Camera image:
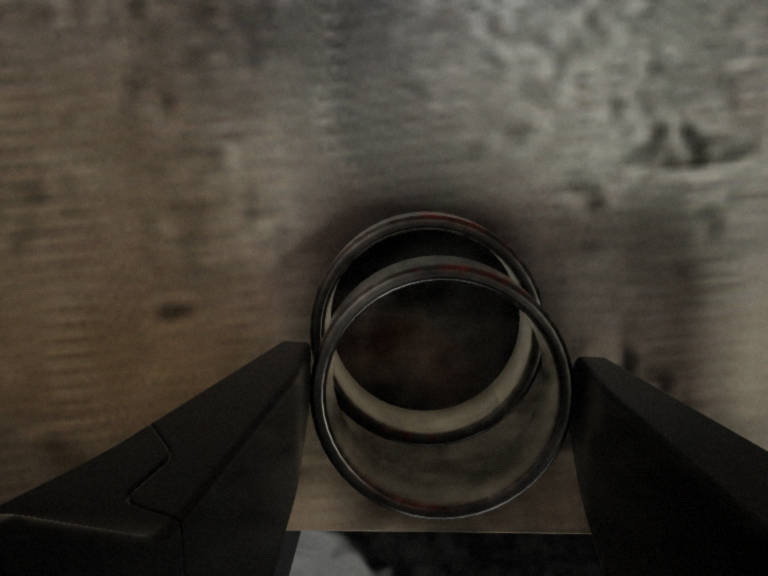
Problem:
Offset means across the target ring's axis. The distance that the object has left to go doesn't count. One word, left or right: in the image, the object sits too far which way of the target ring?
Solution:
right

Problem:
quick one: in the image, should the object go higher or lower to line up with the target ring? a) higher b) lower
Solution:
a
